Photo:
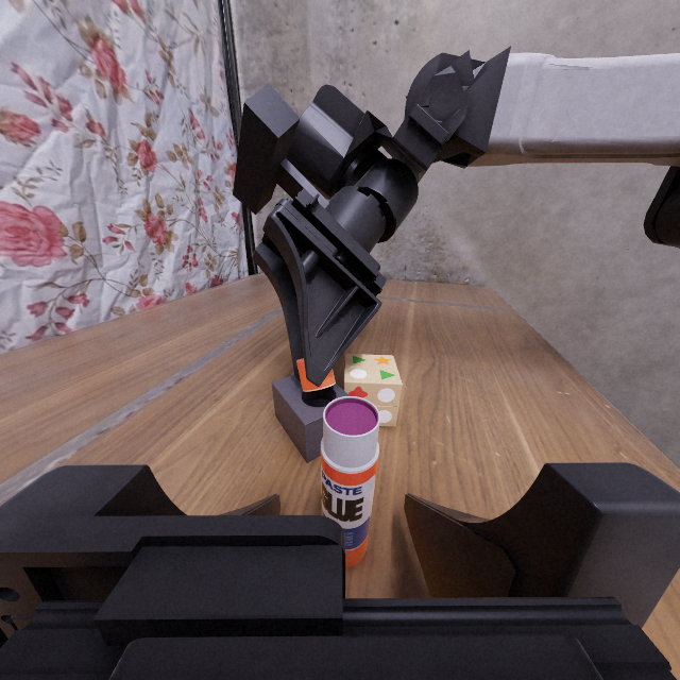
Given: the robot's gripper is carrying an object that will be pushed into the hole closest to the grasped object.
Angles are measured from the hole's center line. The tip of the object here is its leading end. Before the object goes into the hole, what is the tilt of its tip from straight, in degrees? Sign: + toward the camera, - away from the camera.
+26.7°
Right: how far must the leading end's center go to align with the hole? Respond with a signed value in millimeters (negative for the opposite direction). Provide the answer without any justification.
-0.4
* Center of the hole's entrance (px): x=319, y=395
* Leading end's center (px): x=319, y=386
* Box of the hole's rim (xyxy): [301, 385, 336, 407]
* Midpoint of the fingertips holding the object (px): x=306, y=381
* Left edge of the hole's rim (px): x=301, y=396
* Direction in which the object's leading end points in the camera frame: [0.22, 0.98, 0.01]
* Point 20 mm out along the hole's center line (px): x=318, y=375
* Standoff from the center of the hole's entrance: 8.3 mm
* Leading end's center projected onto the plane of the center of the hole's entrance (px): x=319, y=394
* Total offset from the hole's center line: 0.9 mm
